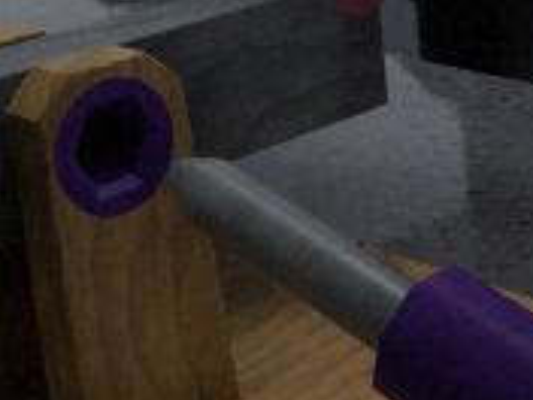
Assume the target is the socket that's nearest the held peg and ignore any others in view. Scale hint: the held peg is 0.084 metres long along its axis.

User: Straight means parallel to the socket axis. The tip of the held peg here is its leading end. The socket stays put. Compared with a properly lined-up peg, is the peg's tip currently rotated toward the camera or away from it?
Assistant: The tip is rotated 11° toward the camera.
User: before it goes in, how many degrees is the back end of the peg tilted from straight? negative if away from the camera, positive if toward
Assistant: -11°
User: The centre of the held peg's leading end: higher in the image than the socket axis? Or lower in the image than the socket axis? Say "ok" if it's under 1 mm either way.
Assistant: ok
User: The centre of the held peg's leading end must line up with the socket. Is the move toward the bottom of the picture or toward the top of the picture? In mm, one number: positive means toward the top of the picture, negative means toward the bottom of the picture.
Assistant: 0.6
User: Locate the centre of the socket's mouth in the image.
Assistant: (115, 147)
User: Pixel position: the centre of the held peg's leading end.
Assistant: (179, 173)
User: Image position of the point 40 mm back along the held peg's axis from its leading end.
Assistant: (450, 352)
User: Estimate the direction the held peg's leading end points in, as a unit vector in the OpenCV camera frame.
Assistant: [-0.69, -0.35, 0.63]
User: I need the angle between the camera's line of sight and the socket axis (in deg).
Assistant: 35°
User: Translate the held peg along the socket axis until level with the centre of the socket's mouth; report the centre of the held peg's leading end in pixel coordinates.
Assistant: (114, 151)
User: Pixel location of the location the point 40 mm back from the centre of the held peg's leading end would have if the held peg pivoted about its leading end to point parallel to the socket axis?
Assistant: (436, 256)
